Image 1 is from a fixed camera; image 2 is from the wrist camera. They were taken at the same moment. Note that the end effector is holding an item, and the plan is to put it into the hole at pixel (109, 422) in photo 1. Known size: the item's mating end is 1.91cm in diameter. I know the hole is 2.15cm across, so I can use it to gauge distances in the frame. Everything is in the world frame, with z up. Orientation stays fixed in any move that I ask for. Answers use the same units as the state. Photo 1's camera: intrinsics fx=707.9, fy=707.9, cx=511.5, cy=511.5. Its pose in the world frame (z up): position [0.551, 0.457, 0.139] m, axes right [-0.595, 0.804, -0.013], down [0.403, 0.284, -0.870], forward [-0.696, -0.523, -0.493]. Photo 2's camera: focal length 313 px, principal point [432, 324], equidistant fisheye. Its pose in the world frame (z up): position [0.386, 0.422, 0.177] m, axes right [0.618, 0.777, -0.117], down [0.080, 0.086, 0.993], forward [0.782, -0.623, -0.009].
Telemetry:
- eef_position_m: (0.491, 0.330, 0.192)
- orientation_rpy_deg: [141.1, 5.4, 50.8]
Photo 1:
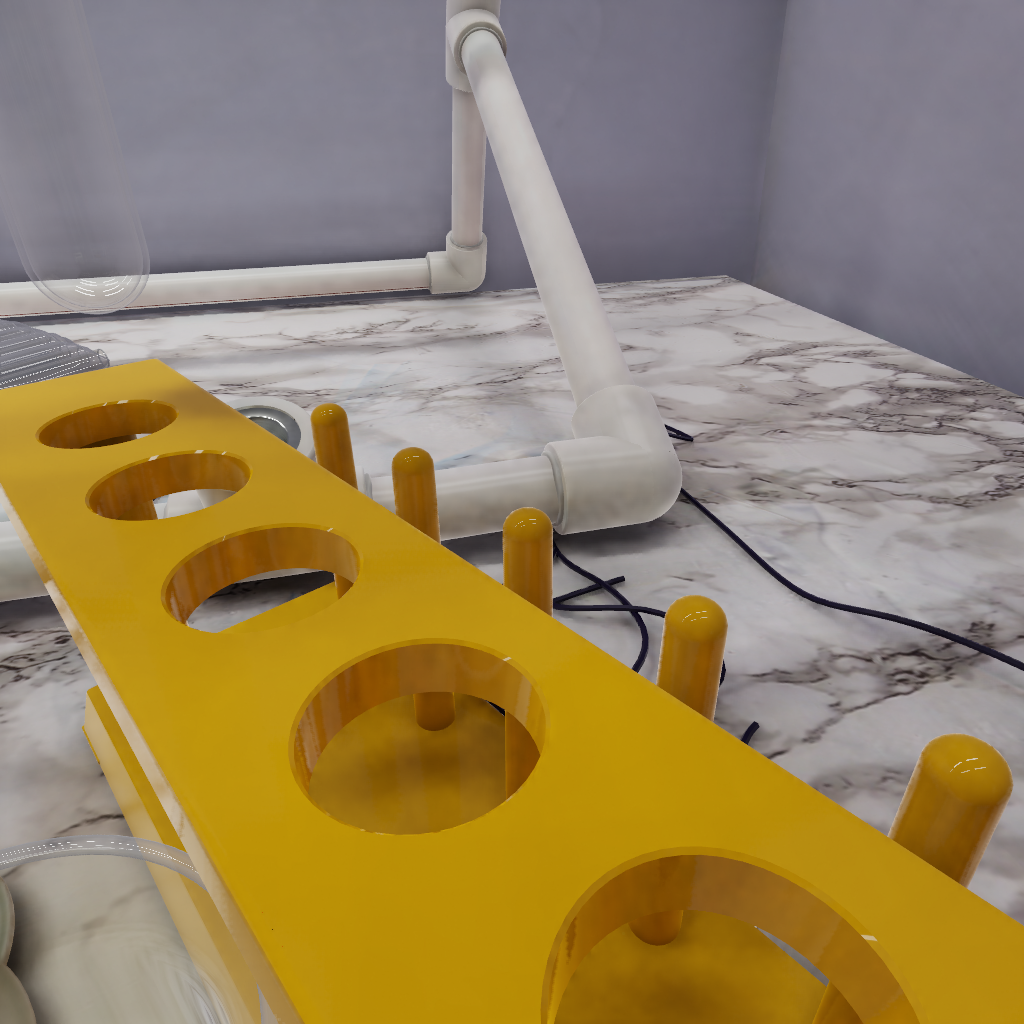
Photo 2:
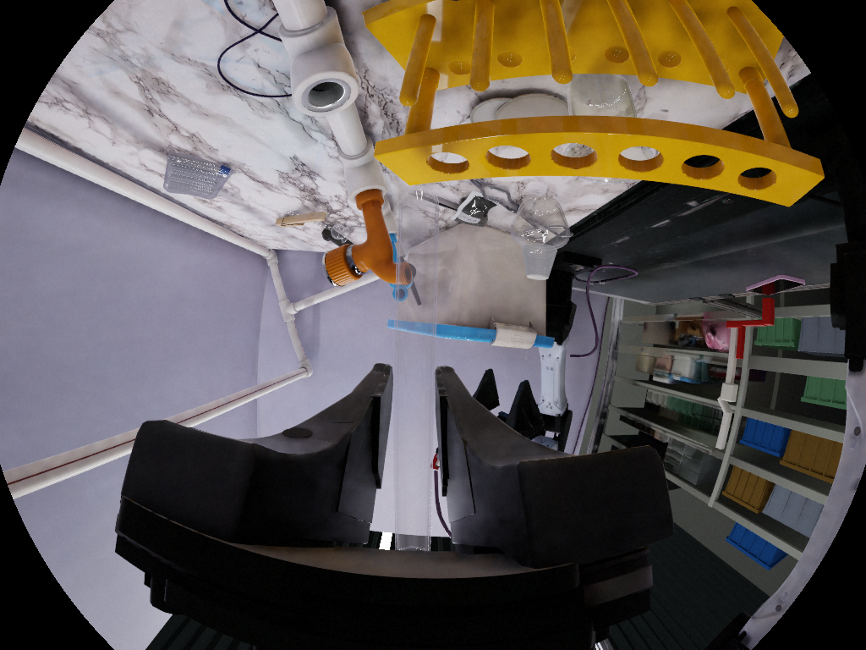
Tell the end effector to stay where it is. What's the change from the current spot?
(0.000, 0.000, 0.000)

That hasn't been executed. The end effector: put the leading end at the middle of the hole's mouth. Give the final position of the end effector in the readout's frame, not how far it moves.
(0.500, 0.339, 0.175)

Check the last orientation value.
[141.1, 5.4, 50.8]
